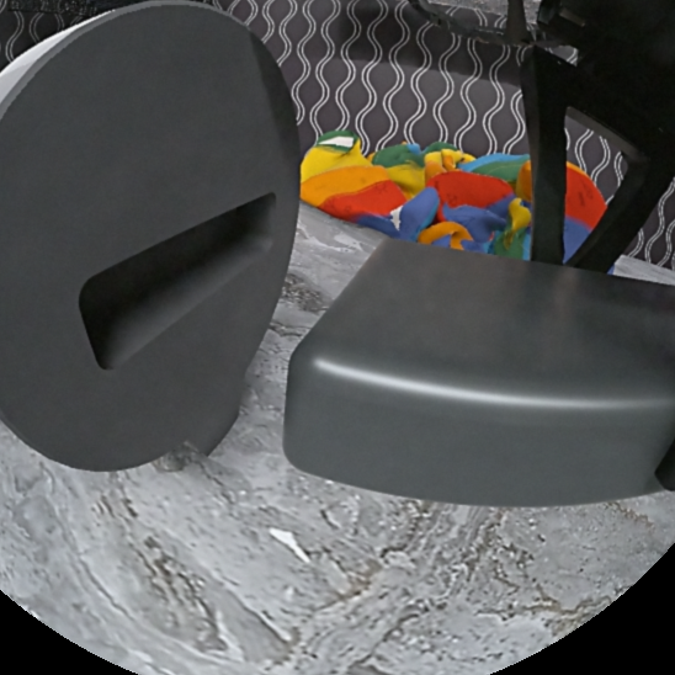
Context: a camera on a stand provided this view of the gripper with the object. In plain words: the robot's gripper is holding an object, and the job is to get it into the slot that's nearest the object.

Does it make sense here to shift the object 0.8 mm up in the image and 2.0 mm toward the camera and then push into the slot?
Not yet. That move goes the wrong way. Swing the object's tail end 4° down in the image, pivoting on its leading end. Turn it 10° counterclockwise, as seen from its tail end. Move the object 0.8 mm up in the image and 2.0 mm away from the camera. Then push it straight in.
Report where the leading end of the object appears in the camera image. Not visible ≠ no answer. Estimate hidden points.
(349, 307)
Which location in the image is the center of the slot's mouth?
(207, 260)
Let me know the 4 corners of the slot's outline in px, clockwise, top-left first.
(73, 286), (277, 189), (273, 247), (103, 378)
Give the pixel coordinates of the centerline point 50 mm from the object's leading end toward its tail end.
(586, 344)
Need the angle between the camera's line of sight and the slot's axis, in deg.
56°
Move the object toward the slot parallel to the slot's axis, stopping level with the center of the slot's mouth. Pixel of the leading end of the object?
(202, 261)
